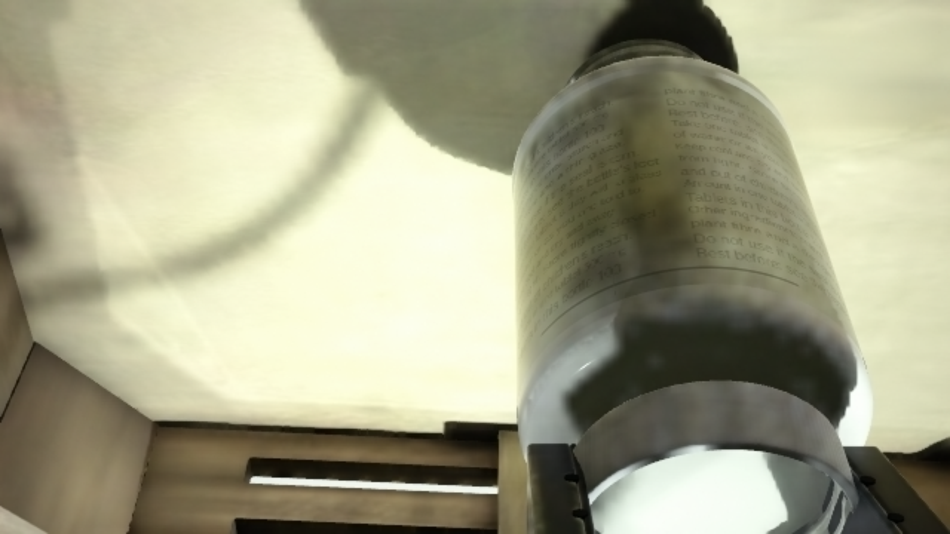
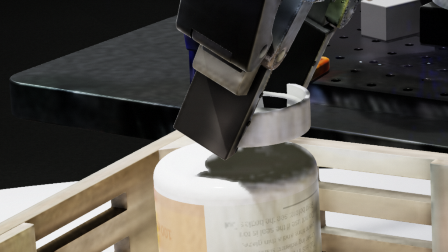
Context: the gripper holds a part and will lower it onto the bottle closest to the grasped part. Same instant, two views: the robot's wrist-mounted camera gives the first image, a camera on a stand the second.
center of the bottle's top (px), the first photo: (696, 446)
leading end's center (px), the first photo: (702, 471)
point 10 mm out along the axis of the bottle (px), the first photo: (705, 498)
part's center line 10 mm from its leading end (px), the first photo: (712, 529)
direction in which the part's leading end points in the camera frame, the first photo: [0.02, -0.66, 0.75]
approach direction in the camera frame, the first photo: [0.02, -0.66, 0.75]
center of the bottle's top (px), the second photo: (234, 158)
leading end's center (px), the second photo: (251, 129)
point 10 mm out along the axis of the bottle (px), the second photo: (232, 129)
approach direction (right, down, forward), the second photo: [0.06, 0.95, 0.29]
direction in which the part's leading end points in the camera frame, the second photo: [0.07, 0.95, 0.29]
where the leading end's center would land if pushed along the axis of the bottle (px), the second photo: (253, 159)
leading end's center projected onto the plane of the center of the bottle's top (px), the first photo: (693, 418)

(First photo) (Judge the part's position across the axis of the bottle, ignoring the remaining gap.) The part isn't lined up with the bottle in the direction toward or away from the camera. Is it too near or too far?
Too near

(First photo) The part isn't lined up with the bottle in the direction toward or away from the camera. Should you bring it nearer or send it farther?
Farther

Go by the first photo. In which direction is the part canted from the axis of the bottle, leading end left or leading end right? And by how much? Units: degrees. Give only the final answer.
0°
